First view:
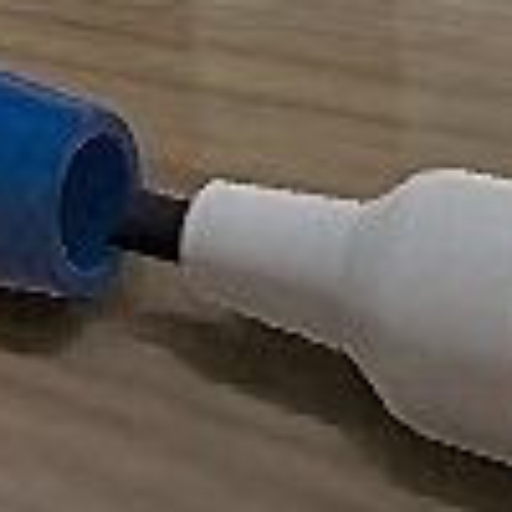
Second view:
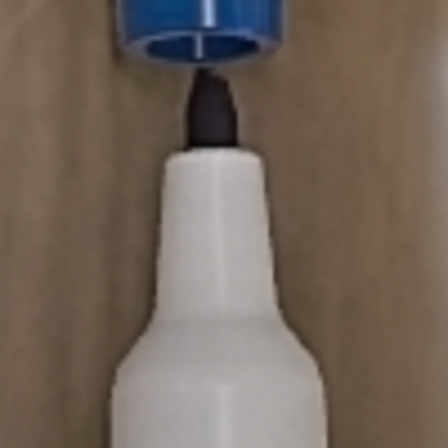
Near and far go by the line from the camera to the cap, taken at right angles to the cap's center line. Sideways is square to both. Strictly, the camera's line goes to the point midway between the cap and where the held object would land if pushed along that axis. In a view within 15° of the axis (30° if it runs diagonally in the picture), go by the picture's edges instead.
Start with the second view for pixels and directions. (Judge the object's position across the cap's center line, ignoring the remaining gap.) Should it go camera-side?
Yes.
